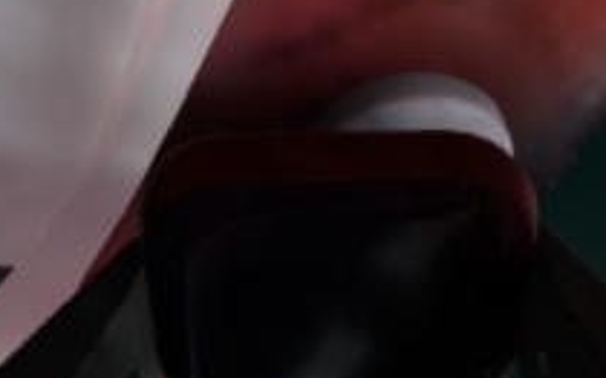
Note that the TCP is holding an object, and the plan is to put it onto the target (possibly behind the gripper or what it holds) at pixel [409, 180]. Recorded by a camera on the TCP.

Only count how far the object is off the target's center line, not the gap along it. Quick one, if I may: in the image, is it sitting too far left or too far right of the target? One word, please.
left
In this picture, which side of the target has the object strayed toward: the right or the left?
It has strayed toward the left.
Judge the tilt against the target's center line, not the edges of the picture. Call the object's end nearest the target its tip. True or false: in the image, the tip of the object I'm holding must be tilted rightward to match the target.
False
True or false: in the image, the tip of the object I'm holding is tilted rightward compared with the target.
True
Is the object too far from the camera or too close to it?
Too close to the camera, by 7.1 mm.
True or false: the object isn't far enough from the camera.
True
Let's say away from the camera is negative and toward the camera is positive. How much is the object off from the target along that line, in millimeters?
+7.1 mm
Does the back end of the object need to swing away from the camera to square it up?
Yes
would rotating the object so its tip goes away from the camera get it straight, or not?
no
